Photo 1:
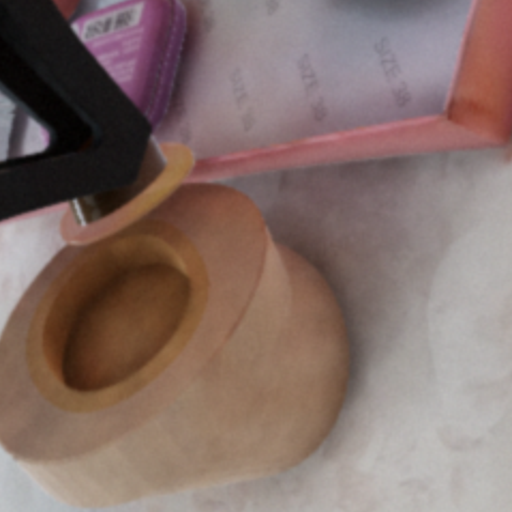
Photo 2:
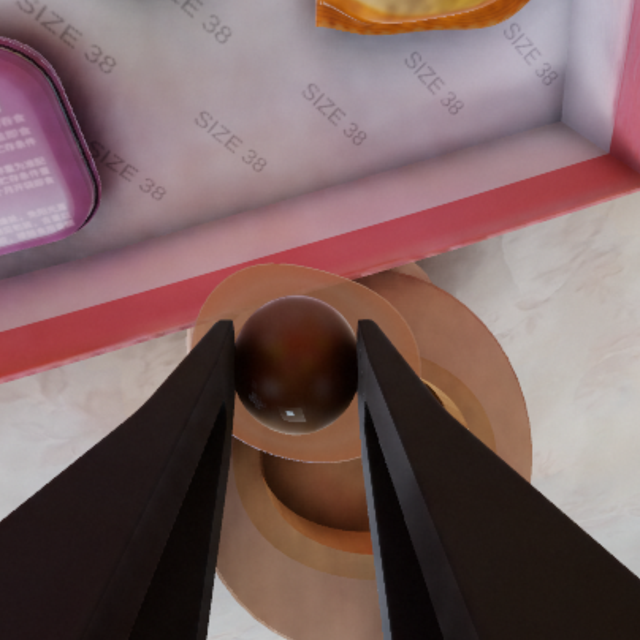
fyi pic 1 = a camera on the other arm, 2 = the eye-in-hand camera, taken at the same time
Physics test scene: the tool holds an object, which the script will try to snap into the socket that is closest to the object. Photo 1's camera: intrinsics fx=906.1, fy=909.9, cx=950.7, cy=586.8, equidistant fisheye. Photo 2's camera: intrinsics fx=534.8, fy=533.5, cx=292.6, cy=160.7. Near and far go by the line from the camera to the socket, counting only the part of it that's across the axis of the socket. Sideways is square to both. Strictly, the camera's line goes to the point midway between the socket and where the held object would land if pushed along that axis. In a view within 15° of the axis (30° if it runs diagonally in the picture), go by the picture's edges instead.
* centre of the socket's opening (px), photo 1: [115, 306]
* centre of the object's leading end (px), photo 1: [128, 190]
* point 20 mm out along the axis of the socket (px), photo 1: [79, 248]
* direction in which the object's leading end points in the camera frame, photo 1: [-0.08, 0.57, 0.82]
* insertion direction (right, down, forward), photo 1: [-0.23, 0.41, 0.88]
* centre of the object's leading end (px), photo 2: [304, 354]
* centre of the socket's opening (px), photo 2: [370, 450]
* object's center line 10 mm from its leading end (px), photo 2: [304, 357]
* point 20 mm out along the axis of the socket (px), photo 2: [401, 485]
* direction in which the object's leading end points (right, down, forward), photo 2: [0.02, 0.29, 0.96]
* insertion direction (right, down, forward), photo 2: [-0.17, 0.18, 0.97]
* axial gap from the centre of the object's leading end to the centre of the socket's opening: 10.4 mm
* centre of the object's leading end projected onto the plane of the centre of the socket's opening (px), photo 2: [296, 347]
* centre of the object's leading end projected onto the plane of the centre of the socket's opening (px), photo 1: [143, 220]
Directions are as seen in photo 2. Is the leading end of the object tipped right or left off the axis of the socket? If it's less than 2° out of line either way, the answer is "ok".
right
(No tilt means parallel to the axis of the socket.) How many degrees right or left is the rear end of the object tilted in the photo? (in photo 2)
11° left.
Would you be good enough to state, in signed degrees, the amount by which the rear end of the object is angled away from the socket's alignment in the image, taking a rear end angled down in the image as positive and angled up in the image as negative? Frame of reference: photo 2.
-6°
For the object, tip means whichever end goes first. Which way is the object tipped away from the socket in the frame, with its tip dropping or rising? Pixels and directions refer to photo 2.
dropping
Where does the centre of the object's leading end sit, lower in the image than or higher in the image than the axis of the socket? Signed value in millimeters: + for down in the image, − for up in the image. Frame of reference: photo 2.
-23.6
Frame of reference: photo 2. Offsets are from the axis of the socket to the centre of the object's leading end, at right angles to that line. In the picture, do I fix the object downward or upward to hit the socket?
Fix it downward in the picture.
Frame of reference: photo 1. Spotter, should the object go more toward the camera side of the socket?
Yes
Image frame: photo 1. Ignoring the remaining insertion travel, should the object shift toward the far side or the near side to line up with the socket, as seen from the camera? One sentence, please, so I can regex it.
It should shift toward the near side.
